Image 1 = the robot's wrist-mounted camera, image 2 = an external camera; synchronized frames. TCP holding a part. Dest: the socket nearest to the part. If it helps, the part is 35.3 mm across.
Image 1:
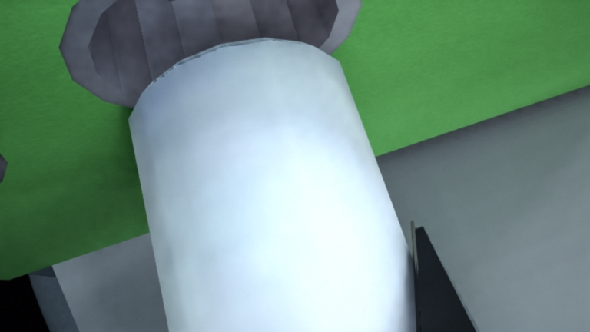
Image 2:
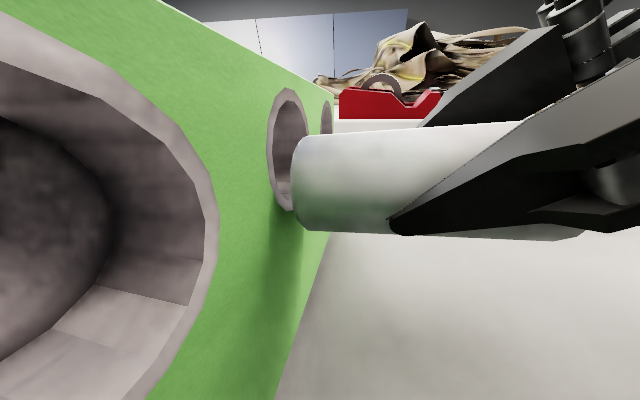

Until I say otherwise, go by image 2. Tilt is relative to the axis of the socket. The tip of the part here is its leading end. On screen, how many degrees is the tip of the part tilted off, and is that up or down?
4°, down
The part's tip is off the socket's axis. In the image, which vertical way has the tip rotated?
Down
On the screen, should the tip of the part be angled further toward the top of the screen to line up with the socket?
Yes
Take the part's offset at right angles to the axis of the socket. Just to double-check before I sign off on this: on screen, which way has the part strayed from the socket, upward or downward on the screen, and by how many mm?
Downward, 11.4 mm
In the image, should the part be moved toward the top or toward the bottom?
Top
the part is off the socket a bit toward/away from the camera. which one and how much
away, 1.1 mm
